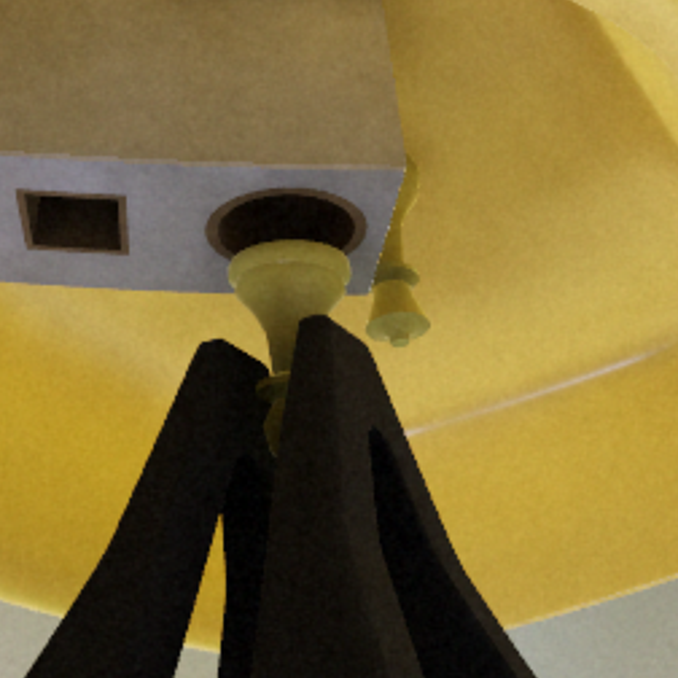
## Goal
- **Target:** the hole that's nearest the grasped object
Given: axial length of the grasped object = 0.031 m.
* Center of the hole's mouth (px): (286, 231)
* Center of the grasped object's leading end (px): (288, 265)
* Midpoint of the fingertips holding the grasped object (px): (283, 339)
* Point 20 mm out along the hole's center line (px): (292, 360)
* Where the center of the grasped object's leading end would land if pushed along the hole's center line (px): (288, 248)
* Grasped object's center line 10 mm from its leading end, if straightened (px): (291, 327)
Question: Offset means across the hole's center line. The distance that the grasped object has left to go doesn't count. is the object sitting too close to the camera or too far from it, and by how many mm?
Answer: too far from the camera, 4 mm
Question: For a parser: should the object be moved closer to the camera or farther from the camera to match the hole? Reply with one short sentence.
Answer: It should be moved closer to the camera.
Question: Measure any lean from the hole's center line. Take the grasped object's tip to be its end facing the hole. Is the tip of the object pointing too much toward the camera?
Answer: Yes
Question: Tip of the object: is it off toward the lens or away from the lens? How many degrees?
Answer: Toward the lens, 5°
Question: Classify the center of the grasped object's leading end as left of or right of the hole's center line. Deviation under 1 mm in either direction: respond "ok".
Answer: ok
